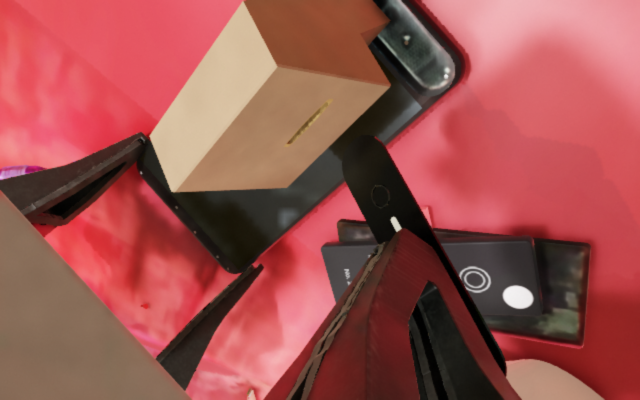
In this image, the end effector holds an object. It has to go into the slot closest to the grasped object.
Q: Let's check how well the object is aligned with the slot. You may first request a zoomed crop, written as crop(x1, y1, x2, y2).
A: crop(250, 30, 510, 290)
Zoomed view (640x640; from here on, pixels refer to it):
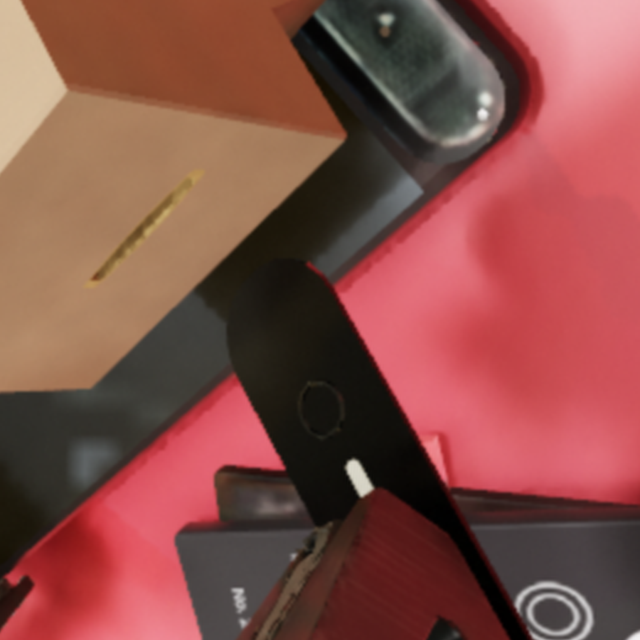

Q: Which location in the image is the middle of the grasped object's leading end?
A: [252, 275]

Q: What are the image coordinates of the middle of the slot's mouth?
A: [142, 231]

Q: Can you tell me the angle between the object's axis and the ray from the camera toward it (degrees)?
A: 68

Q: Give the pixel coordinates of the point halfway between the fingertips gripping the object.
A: [376, 554]

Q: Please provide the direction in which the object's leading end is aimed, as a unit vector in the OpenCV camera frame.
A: [-0.43, -0.85, 0.32]

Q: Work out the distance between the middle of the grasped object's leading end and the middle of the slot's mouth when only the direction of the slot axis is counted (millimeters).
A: 11.2

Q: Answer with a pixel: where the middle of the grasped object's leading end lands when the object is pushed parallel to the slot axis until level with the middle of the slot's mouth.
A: [209, 197]

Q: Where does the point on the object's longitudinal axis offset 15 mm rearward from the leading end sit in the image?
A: [313, 387]

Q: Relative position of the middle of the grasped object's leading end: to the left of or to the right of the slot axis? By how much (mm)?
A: 8.6 mm right

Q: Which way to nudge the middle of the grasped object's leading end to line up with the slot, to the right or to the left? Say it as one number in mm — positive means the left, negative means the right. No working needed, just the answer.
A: 8.6

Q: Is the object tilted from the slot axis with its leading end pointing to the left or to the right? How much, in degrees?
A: 0 degrees
